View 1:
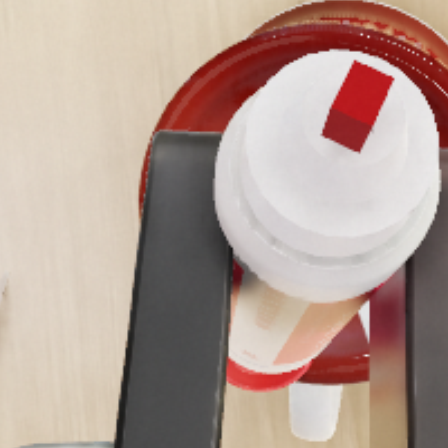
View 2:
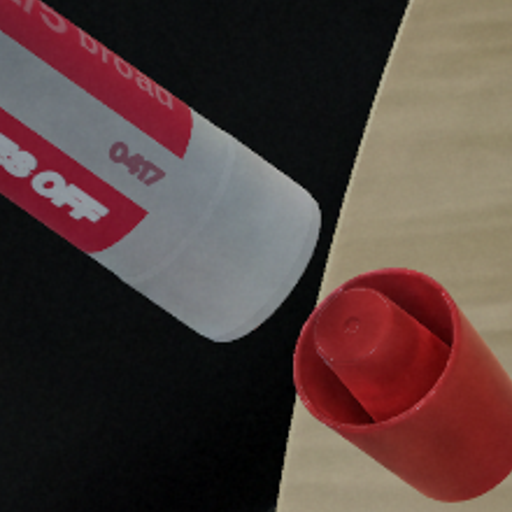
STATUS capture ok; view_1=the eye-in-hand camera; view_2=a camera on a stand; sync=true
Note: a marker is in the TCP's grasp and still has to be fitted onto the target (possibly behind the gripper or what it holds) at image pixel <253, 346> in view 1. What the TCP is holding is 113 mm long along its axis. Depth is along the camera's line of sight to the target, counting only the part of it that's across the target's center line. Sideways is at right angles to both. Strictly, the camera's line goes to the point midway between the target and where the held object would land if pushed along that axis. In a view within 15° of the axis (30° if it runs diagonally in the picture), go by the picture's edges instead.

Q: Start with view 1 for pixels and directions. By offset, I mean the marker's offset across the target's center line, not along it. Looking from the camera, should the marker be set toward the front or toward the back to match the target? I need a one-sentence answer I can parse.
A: It should be set toward the back.
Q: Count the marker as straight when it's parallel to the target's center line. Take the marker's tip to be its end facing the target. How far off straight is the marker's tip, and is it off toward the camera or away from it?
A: 26°, away from the camera
